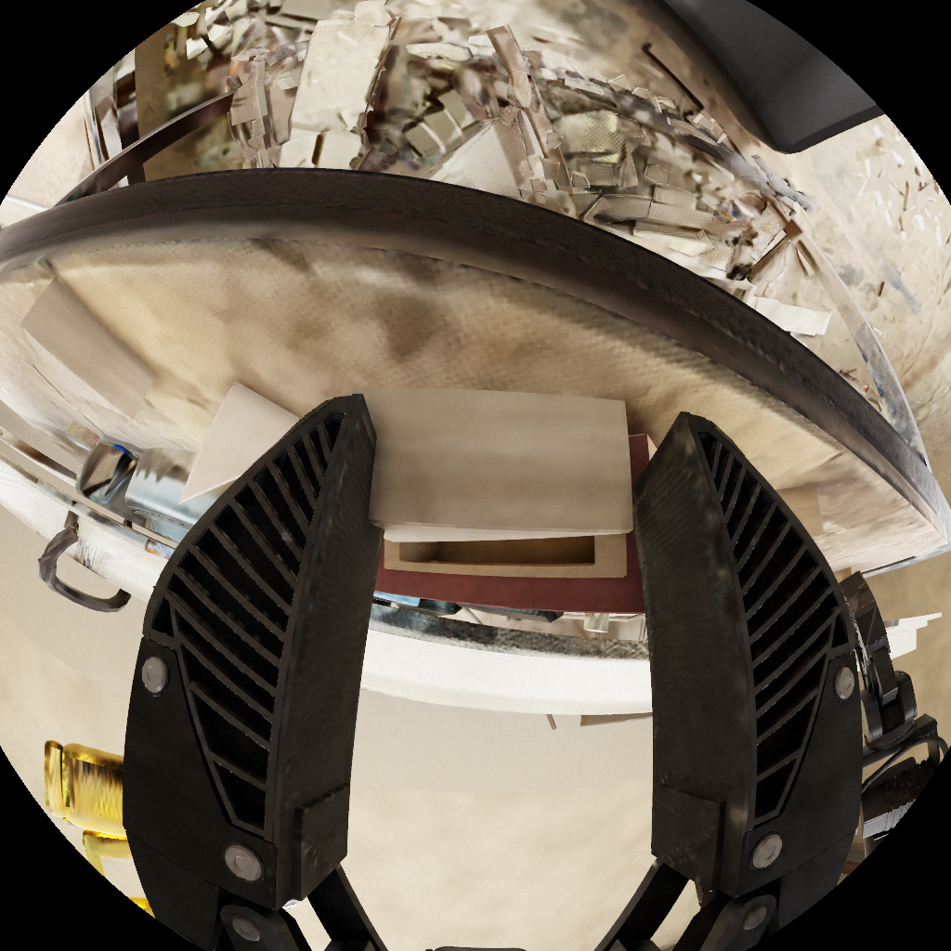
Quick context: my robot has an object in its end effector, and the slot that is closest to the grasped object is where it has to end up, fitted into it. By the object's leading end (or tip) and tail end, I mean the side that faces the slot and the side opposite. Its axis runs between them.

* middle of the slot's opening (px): [480, 522]
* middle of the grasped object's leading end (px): [482, 488]
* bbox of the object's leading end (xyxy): [392, 401, 633, 542]
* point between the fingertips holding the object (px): [487, 433]
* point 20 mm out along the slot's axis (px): [439, 517]
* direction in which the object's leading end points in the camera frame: [0.70, 0.21, 0.69]

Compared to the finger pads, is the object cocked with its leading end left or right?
right

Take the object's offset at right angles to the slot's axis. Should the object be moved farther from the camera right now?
Yes

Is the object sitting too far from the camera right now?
No

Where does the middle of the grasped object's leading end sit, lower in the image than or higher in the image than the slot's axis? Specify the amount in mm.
9.0 mm higher

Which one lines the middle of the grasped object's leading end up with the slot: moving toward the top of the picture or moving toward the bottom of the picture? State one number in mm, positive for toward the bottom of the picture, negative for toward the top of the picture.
9.0

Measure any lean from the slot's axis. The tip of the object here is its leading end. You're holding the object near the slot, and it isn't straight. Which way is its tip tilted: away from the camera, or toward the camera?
toward

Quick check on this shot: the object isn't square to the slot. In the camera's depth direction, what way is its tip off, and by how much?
Toward the camera, 9.5°

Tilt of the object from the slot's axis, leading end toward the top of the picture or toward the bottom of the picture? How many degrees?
1.3° down
